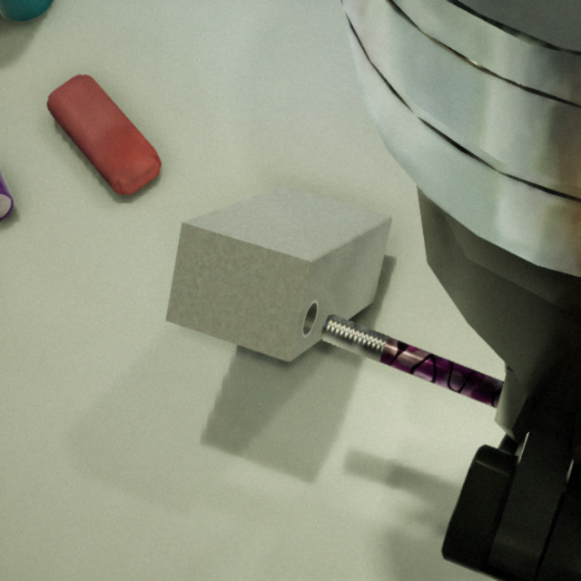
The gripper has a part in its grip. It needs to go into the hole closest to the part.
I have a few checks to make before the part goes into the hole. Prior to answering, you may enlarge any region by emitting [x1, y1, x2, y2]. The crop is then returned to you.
[230, 240, 400, 410]
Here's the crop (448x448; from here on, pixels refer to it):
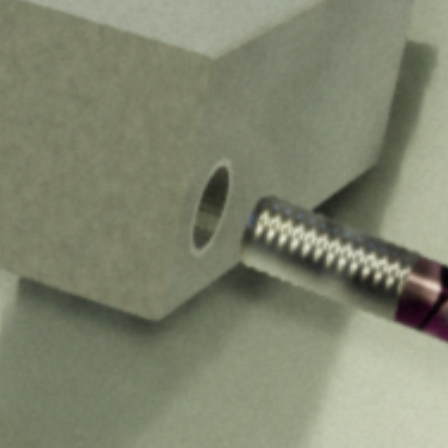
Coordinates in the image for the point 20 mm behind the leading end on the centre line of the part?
(419, 293)
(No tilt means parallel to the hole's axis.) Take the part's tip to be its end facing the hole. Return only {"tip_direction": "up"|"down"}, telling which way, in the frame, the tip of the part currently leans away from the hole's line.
{"tip_direction": "up"}
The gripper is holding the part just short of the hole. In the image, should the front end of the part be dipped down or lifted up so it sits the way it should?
down
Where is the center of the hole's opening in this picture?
(211, 207)
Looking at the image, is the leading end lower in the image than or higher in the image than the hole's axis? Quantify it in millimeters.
Lower, 0.7 mm
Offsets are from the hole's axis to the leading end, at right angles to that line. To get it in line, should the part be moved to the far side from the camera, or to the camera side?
To the far side from the camera, 5.0 mm.
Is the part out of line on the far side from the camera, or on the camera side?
On the camera side, 5.0 mm.
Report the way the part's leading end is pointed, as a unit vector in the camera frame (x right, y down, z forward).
[-0.91, -0.36, 0.20]
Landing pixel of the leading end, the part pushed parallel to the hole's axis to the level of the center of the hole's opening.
(196, 209)
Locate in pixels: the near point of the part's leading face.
(245, 225)
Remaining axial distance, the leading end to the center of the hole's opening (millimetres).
6.6 mm
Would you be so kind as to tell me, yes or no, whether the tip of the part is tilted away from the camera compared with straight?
No
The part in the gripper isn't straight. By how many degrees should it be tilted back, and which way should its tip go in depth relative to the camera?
7°, tip away from the camera
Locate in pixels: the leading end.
(251, 227)
